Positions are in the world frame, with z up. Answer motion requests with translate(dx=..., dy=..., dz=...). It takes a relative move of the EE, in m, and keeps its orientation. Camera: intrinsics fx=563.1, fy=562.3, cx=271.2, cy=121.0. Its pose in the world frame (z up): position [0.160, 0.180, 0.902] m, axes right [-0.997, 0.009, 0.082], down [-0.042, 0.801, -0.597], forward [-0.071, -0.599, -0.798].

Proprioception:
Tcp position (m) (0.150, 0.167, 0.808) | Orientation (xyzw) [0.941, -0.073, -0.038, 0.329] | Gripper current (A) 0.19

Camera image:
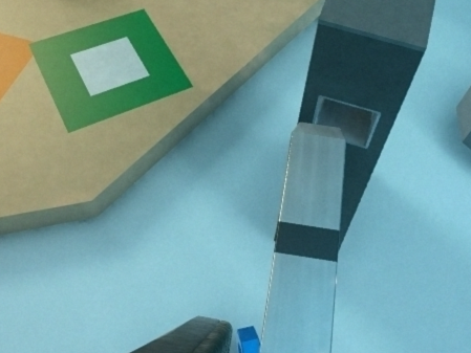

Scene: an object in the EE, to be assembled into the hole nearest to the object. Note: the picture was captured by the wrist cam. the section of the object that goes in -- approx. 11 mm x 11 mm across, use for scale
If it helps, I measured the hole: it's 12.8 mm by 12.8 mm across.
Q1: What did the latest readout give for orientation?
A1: [0.941, -0.073, -0.038, 0.329]
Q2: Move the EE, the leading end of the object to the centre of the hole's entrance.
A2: translate(dx=-0.007, dy=-0.007, dz=-0.005)
